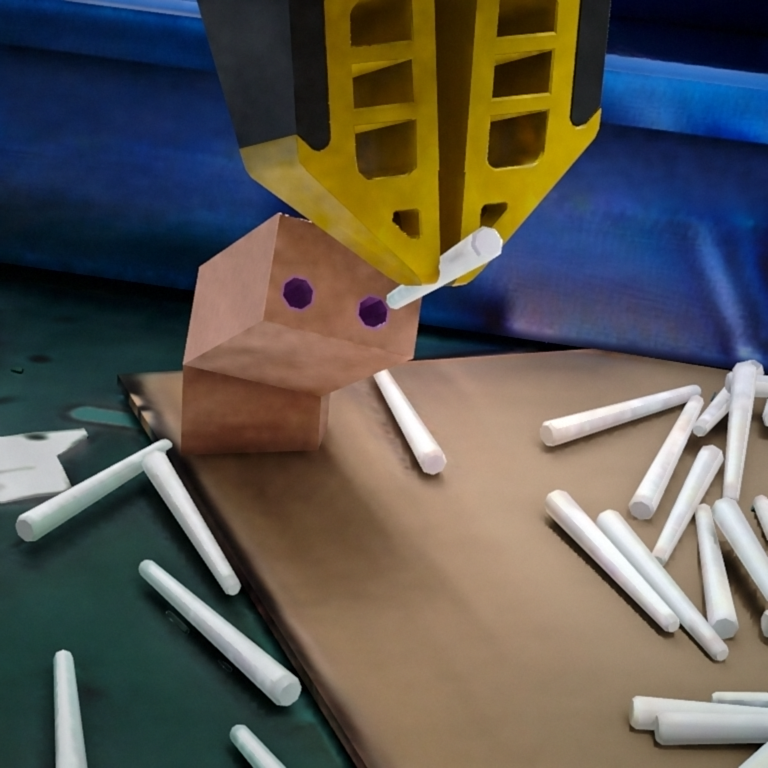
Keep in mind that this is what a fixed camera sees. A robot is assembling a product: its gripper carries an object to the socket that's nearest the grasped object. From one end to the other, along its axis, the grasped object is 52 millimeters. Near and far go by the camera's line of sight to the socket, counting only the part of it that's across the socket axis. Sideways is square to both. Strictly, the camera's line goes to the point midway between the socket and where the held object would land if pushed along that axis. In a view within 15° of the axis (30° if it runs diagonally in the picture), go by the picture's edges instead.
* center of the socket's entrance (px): (373, 312)
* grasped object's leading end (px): (393, 301)
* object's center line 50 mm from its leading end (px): (484, 244)
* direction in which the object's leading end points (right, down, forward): [-0.30, 0.15, 0.94]
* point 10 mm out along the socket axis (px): (393, 302)
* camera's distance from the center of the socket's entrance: 39.1 cm
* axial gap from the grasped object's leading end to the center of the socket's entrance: 0.0093 m
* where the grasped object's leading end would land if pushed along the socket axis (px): (374, 310)
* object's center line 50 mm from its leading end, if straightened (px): (510, 243)
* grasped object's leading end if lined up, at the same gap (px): (391, 303)
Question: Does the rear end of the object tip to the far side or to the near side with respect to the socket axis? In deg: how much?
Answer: near side, 5.2 degrees
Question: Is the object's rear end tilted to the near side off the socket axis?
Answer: yes
